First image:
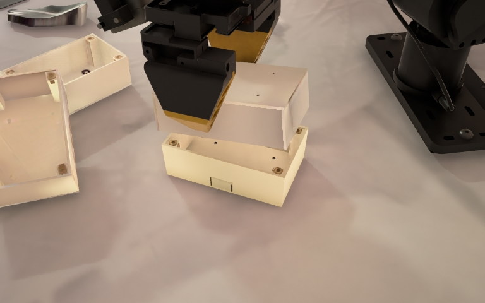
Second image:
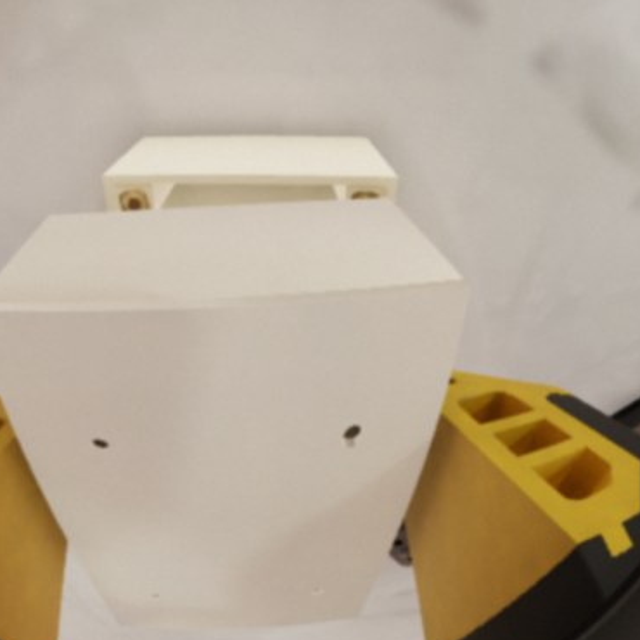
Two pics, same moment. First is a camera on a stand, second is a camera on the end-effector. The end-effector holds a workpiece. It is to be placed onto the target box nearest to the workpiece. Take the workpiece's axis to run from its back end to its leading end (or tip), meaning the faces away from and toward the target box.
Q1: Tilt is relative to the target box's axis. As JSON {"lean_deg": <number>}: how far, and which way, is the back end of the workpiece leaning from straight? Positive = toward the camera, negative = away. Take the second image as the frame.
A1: {"lean_deg": 7}
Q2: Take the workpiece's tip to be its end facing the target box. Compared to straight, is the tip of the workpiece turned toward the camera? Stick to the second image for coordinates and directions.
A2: No
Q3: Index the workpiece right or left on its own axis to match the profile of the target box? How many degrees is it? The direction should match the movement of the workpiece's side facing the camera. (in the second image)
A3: right, 1°
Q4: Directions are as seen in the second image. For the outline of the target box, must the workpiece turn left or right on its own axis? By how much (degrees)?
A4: right, 1°
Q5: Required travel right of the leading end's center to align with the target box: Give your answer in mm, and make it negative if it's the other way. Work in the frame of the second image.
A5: 3
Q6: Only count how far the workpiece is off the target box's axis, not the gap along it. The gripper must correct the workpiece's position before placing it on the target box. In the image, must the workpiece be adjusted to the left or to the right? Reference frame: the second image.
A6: To the right
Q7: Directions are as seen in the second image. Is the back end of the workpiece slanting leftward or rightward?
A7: It slants rightward.
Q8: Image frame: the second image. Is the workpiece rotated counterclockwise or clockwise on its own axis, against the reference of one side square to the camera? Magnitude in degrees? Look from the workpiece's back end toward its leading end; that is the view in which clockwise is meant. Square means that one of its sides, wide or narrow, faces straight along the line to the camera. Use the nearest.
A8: counterclockwise, 1°
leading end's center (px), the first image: (234, 118)
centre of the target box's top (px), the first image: (236, 135)
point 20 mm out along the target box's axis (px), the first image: (235, 117)
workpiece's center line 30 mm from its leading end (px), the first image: (231, 86)
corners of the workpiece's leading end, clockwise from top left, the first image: (192, 92), (309, 106), (286, 149), (157, 130)
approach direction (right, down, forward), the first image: [0.00, 0.74, 0.67]
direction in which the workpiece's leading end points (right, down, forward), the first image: [0.07, 0.83, 0.56]
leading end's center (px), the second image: (230, 419)
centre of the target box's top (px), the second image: (249, 360)
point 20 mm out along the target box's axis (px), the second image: (244, 414)
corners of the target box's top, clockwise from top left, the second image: (100, 174), (399, 176), (341, 467), (156, 459)
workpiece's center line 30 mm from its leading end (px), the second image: (231, 519)
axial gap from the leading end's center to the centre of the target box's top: 22 mm
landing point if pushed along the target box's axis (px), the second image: (237, 360)
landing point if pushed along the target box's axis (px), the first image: (234, 138)
